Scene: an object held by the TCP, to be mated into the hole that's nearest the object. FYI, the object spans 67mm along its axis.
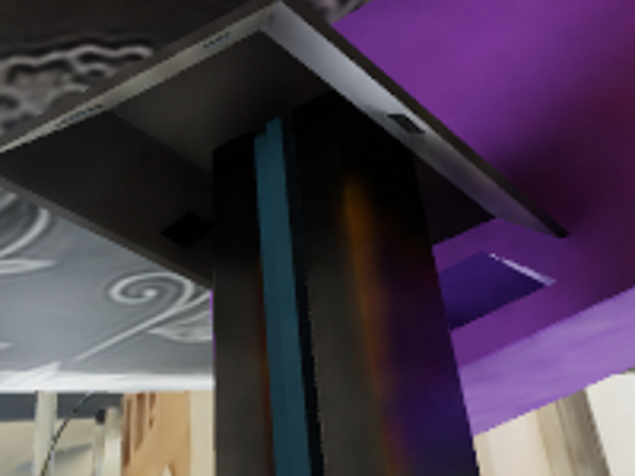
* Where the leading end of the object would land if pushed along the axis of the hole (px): [444, 267]
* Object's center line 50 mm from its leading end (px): [218, 116]
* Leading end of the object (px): [438, 264]
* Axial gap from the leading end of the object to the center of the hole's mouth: 1.6 mm

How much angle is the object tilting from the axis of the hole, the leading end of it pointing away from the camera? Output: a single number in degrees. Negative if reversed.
1
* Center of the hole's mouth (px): [425, 310]

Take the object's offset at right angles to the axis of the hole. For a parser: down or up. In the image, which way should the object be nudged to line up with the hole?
down

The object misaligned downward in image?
No

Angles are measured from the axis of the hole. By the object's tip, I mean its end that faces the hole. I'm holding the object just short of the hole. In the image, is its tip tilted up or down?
Down

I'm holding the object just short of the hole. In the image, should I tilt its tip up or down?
Up
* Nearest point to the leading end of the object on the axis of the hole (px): [419, 307]
